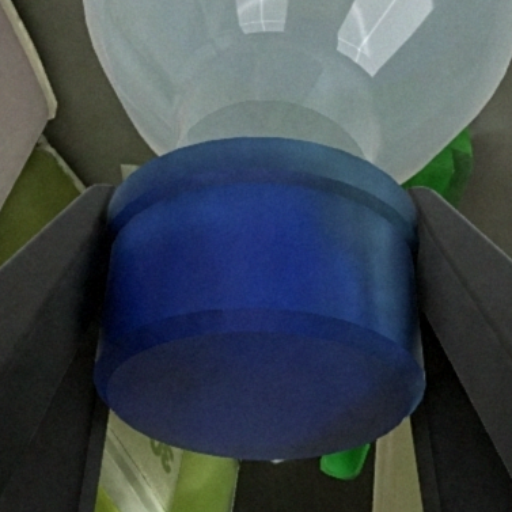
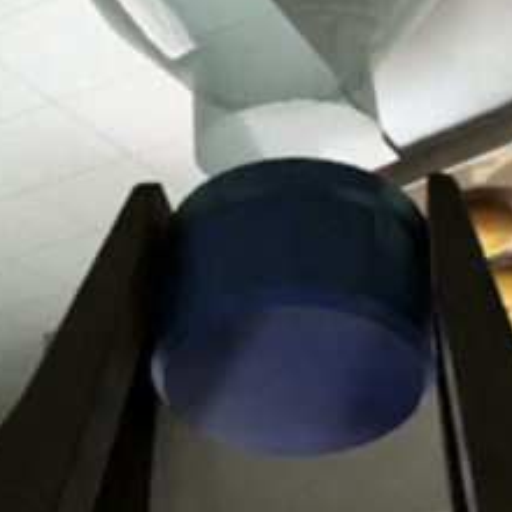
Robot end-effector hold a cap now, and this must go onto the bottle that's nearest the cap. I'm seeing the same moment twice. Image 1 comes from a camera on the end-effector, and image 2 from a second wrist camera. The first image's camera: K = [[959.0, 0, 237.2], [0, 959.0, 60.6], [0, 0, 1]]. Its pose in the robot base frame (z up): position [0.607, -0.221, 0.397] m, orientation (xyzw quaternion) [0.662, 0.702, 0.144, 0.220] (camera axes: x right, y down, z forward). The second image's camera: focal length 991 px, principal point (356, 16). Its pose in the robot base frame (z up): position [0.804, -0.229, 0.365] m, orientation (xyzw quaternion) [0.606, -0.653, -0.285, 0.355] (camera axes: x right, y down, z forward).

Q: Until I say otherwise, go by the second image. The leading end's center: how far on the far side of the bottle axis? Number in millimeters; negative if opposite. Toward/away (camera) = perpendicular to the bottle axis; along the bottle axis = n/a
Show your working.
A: The second image: leading end at (299, 252), bottle at (289, 150)
The first image: leading end at (261, 232), bottle at (270, 186)
Let g be the gap along the axis, d the offset away from the second image's camera, and s the offset to the right in the second image
s ≈ 0.1 mm
In the second image it looks 13.5 mm out along the axis: 0.88 g + 0.48 d = 13.5
In the first image it looks 5.4 mm out along the axis: 0.61 g - 0.79 d + 0.04 s = 5.4
Solving: g = 13.4 mm, d = 3.5 mm
So: 3.5
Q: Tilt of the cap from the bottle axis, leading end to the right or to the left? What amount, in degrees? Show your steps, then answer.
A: Leading end at (299, 252)
20 mm back along its center line: (294, 387)
If it were straight, that would be at (313, 407)
The difference has a component of 16.2 px to the left
At about 8.46 px/mm, that's 16.2 / 8.46 = 1.9 mm
Its rear end leans asin(1.9 / 20) = 5° that way, so its leading end points to the right
So: 5° right
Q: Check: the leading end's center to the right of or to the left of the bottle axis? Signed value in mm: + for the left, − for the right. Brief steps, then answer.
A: Leading end at (299, 252), bottle at (289, 150)
Gap along the axis ≈ 13.5 mm
Pushed straight on, it lands at (290, 162)
Its miss has a component of 0.6 px to the right
Scale that way ≈ 7.21 px/mm
Offset = 0.6 / 7.21 = 0.1 mm
So: -0.1
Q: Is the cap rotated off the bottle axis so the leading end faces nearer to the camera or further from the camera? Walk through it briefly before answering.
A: If it were straight, the cap would be seen about 67° from end-on
It's seen about 50° from end-on
Its rear end leans 67 - 50 = 17° nearer to the camera, so its leading end points further from the camera
So: Further
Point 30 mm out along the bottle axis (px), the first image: (244, 365)
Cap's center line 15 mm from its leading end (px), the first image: (258, 356)
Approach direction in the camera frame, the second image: [-0.12, -0.80, 0.59]
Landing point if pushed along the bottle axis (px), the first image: (271, 163)
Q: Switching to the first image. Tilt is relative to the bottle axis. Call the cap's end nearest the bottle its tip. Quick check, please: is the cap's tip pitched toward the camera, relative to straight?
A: Yes
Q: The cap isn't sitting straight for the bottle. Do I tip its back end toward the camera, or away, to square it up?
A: Toward
